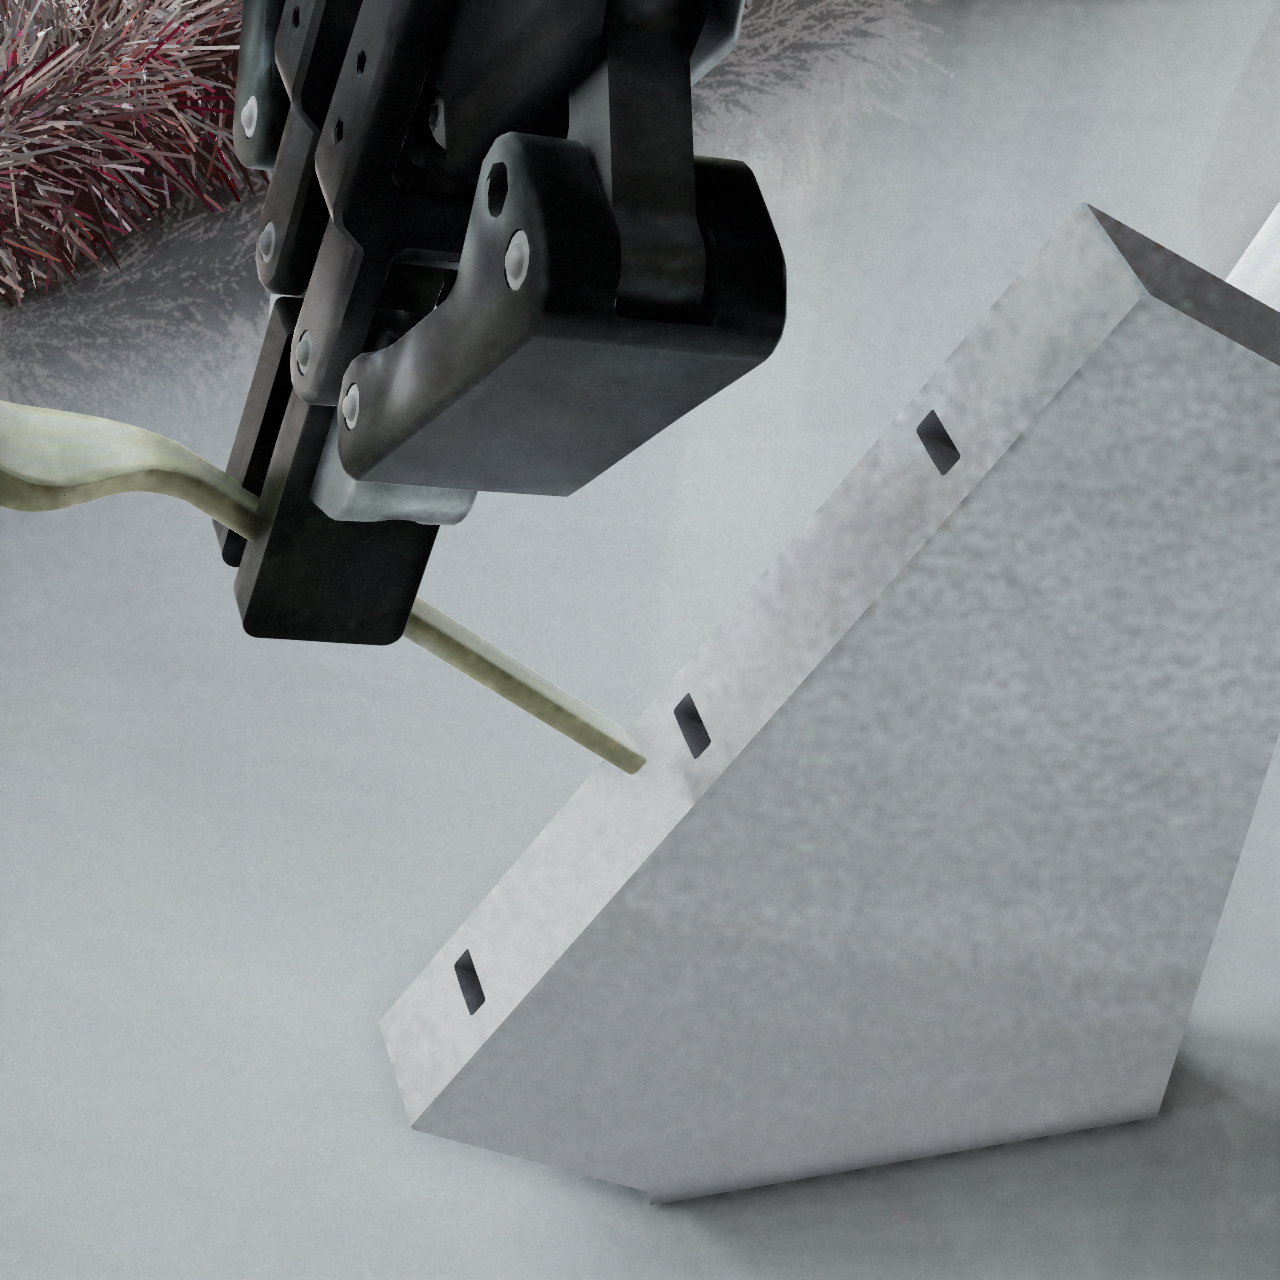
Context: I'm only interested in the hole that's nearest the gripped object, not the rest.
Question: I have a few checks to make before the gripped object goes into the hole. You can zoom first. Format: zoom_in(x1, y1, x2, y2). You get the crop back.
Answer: zoom_in(420, 580, 820, 980)
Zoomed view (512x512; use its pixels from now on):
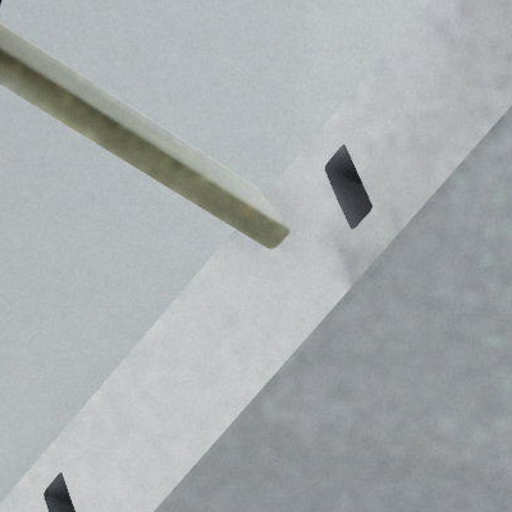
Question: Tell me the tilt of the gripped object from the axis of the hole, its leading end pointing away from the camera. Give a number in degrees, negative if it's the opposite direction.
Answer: 5.3
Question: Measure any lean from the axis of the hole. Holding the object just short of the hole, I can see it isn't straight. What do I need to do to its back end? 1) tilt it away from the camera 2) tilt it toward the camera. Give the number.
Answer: 1
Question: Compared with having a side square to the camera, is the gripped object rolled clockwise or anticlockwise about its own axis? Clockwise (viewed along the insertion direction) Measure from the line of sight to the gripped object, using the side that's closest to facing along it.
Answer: clockwise
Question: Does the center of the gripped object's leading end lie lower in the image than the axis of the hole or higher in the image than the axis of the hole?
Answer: lower
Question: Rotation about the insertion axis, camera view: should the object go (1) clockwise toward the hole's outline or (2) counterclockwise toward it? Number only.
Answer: 1
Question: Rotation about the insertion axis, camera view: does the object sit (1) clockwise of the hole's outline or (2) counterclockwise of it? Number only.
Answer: 2
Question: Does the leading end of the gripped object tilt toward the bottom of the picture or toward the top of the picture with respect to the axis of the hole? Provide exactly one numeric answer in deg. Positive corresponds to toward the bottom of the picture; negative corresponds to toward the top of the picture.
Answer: 8.9
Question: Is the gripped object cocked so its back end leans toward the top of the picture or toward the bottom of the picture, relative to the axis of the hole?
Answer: up
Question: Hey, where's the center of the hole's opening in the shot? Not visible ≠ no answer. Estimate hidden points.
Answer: (347, 187)
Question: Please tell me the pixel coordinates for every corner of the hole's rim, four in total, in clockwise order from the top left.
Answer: (344, 142), (373, 207), (351, 232), (322, 167)
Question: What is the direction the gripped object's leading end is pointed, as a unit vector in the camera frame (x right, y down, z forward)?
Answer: [0.64, 0.42, 0.64]
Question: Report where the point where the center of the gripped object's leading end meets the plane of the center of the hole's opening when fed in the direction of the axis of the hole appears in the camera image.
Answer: (332, 245)
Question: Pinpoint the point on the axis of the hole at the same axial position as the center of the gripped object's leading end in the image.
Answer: (281, 161)
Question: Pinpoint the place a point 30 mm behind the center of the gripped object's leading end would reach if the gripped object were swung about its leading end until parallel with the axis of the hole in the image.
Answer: (48, 140)
